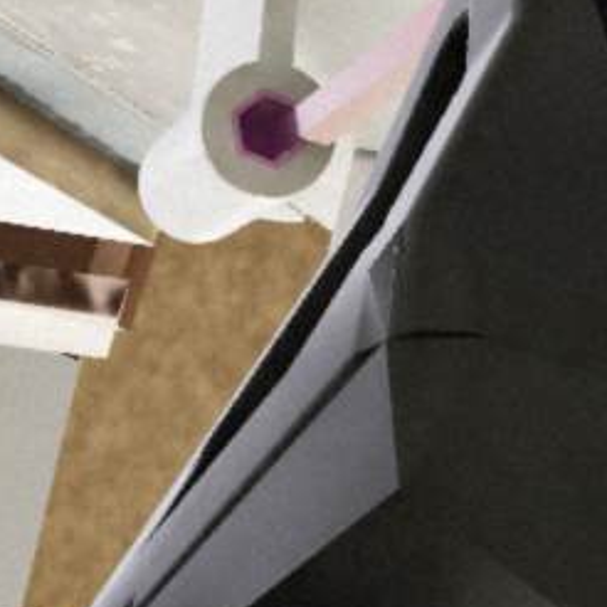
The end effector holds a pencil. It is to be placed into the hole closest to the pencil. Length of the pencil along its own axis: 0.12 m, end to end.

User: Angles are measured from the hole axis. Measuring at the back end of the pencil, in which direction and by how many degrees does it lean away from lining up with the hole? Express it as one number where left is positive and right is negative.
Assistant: -2°
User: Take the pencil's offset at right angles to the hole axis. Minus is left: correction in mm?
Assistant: -4.6 mm
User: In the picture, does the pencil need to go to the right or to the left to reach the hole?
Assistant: It needs to go to the left.
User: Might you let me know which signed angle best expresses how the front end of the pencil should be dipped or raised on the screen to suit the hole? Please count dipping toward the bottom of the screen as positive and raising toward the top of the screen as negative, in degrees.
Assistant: -2°
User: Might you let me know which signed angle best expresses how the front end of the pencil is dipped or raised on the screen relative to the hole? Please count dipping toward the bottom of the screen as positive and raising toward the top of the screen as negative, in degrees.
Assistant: +2°
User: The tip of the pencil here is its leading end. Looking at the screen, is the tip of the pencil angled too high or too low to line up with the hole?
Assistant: Too low
